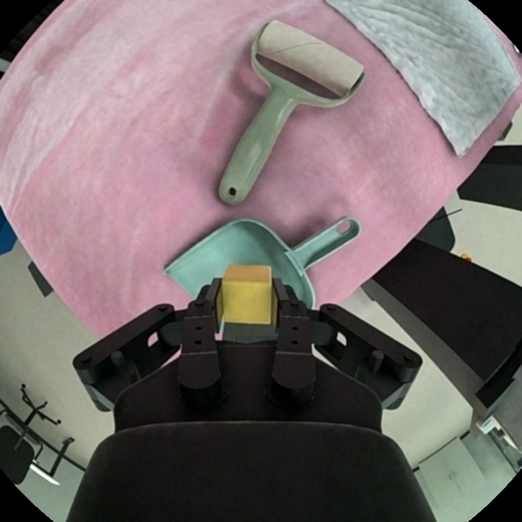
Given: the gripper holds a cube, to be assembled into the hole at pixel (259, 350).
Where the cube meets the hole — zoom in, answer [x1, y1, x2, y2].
[190, 280, 330, 420]
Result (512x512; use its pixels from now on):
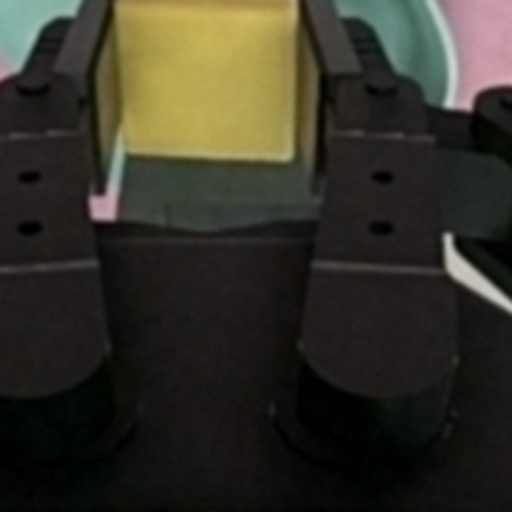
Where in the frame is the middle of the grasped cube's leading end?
(213, 117)
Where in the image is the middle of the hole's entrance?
(251, 256)
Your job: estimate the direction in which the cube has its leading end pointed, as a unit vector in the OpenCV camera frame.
[-0.02, 0.95, 0.30]
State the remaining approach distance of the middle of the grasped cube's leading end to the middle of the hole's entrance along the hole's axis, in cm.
1.92 cm
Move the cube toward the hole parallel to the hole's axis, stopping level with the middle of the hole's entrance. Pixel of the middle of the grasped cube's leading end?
(213, 193)
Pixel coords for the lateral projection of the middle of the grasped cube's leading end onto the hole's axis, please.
(253, 176)
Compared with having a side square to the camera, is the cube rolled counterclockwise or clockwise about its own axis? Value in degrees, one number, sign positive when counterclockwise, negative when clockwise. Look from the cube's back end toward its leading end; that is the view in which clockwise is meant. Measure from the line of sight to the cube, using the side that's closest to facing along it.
-4
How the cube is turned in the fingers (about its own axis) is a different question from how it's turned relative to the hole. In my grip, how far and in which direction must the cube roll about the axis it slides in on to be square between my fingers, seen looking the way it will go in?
4° counterclockwise
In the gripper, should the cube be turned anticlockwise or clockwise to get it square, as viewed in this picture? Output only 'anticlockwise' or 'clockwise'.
anticlockwise
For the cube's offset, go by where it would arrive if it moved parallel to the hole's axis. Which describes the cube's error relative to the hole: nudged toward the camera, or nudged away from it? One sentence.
It's nudged away from the camera.
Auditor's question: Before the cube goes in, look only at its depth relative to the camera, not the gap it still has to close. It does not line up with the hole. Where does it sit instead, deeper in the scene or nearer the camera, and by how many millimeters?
Deeper in the scene, 20.9 mm
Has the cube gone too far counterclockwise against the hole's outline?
No
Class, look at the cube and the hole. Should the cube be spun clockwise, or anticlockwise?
anticlockwise
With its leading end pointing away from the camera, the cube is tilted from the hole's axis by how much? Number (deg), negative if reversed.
0
